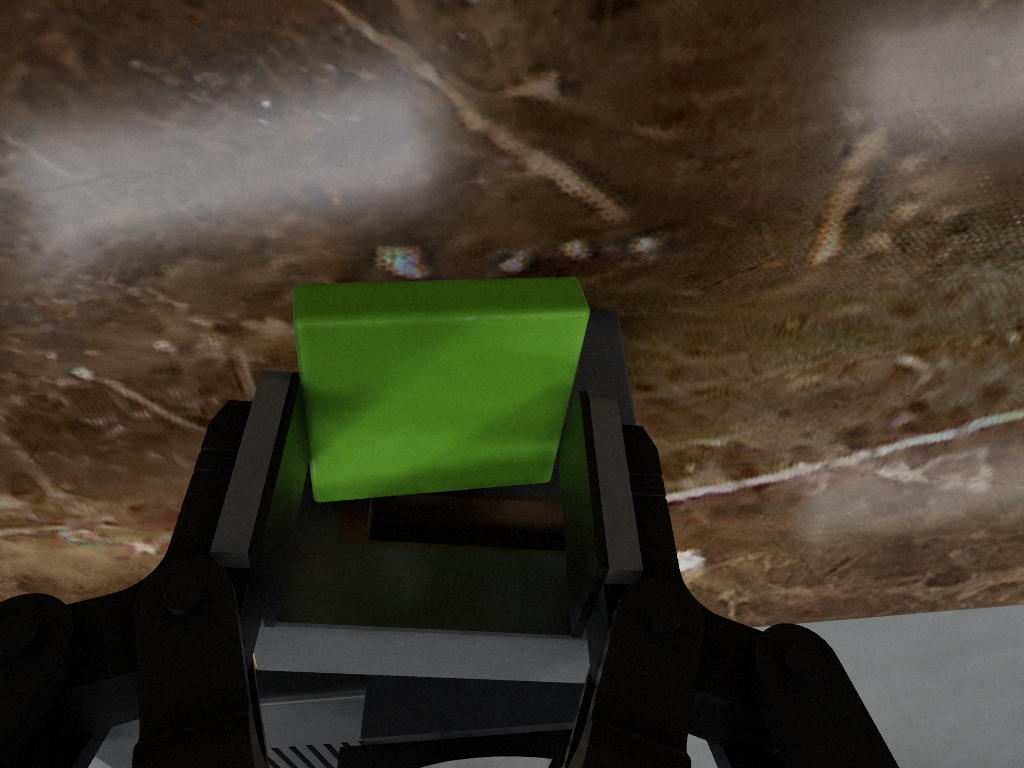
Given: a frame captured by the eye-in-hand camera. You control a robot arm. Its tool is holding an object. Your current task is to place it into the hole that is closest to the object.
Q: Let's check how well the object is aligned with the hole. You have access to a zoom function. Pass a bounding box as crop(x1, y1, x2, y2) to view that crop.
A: crop(150, 120, 710, 680)
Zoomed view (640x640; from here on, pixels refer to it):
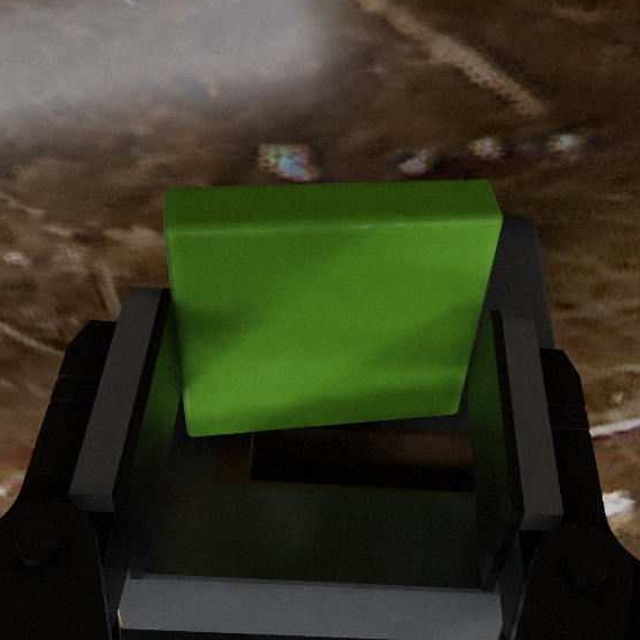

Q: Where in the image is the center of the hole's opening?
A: (388, 459)

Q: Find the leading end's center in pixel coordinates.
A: (323, 406)

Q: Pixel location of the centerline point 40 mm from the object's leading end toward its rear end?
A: (336, 244)

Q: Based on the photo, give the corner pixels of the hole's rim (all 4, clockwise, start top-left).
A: (253, 424), (520, 441), (527, 495), (245, 479)

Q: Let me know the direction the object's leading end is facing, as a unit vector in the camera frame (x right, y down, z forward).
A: [-0.12, 0.69, 0.72]

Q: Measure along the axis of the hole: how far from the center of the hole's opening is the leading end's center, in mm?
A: 7 mm

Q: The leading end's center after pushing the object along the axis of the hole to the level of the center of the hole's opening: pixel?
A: (321, 430)

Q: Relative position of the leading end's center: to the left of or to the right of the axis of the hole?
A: left

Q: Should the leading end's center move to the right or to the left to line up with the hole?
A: right

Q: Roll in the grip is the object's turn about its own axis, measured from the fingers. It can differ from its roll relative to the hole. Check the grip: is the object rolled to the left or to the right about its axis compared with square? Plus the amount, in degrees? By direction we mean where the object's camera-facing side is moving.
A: right, 10°

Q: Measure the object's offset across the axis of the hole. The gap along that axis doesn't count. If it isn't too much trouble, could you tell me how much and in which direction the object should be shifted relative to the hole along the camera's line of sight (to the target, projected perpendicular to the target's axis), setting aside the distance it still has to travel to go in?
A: 5 mm toward the camera

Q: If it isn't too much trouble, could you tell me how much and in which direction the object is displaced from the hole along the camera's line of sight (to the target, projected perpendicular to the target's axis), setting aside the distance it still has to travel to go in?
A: 5 mm away from the camera

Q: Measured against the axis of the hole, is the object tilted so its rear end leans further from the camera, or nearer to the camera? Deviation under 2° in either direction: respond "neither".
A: neither

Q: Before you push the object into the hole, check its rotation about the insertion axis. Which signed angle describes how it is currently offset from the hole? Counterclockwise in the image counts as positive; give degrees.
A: +10°

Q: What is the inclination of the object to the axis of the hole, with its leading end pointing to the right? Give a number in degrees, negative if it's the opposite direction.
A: 0

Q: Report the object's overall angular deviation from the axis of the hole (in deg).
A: 1°
